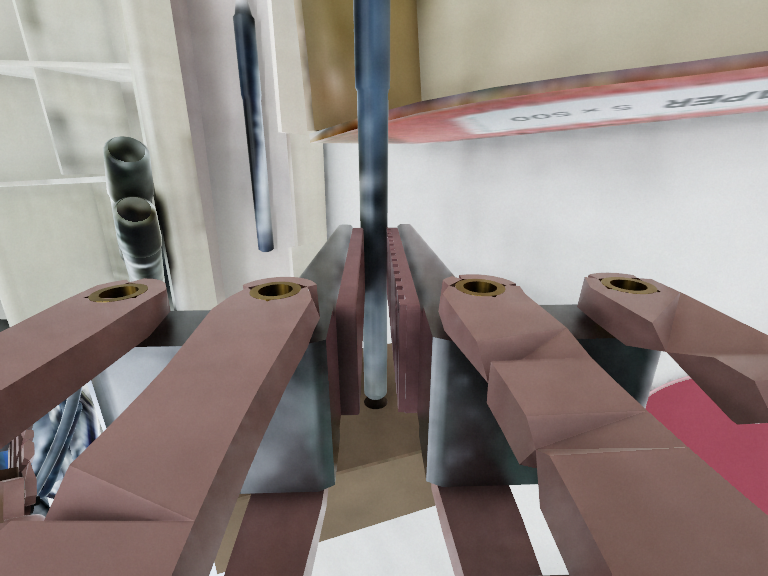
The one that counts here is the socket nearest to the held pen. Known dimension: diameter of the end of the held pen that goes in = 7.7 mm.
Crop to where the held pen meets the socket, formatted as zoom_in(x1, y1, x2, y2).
zoom_in(330, 300, 470, 440)
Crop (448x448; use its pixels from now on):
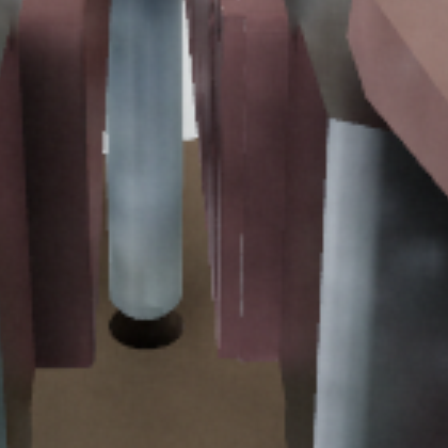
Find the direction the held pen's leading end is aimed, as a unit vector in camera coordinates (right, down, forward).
[0.00, 0.91, 0.42]
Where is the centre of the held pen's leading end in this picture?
(146, 300)
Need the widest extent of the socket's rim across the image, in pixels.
76
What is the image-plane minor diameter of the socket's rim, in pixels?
47
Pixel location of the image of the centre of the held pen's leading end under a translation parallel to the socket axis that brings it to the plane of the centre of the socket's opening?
(146, 339)
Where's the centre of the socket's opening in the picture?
(146, 325)
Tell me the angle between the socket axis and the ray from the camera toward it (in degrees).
53
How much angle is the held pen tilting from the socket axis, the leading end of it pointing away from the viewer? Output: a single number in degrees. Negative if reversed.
4
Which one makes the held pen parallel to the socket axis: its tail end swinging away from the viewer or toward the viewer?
away
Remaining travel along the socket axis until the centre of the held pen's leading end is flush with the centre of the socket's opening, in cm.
0.5 cm
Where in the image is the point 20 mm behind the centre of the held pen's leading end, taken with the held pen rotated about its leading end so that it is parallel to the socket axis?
(146, 135)
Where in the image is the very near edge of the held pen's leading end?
(146, 325)
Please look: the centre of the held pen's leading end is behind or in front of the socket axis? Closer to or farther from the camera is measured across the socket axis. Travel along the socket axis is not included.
in front
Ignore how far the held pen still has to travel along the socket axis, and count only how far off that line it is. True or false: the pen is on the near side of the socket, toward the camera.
True
